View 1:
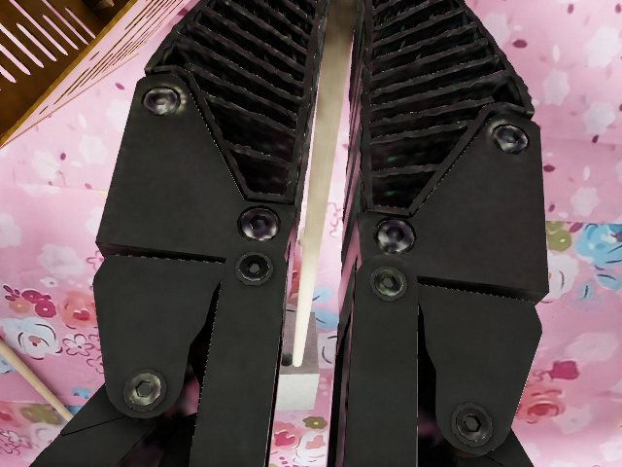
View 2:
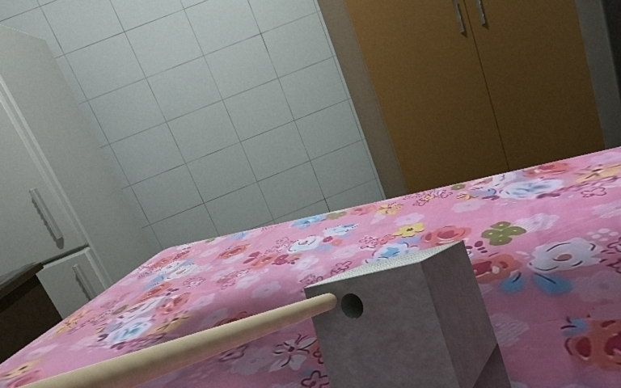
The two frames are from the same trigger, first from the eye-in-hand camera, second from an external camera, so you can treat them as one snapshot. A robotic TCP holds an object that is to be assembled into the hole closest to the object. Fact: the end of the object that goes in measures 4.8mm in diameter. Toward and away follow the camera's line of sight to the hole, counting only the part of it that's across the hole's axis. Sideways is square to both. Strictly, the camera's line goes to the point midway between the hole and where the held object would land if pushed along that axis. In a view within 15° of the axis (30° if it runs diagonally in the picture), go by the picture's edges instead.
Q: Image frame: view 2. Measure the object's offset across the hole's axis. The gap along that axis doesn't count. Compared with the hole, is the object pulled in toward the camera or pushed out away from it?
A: Pushed out

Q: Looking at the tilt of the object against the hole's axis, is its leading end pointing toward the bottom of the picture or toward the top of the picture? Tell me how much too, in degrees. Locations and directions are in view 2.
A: 4° down

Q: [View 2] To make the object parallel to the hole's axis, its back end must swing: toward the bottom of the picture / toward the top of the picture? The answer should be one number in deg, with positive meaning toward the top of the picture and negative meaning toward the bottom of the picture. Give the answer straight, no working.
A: -4

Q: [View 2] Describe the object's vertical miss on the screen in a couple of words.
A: Too far up
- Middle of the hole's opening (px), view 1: (286, 359)
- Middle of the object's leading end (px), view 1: (297, 363)
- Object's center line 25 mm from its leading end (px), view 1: (299, 340)
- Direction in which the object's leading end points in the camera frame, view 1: [-0.07, 0.58, 0.81]
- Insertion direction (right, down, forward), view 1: [-0.07, 0.63, 0.77]
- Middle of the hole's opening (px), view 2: (351, 306)
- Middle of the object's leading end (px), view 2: (331, 300)
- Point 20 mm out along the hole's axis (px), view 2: (312, 327)
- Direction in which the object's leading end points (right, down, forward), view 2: [0.59, 0.03, 0.81]
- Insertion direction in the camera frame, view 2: [0.57, -0.03, 0.82]
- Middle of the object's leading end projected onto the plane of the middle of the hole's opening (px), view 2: (334, 298)
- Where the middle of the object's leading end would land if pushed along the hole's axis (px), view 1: (296, 364)

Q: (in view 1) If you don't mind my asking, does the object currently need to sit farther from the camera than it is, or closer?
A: farther

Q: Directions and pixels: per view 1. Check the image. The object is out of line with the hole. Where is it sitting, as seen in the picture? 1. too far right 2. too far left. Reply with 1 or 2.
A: 1

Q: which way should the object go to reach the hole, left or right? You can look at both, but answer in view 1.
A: left
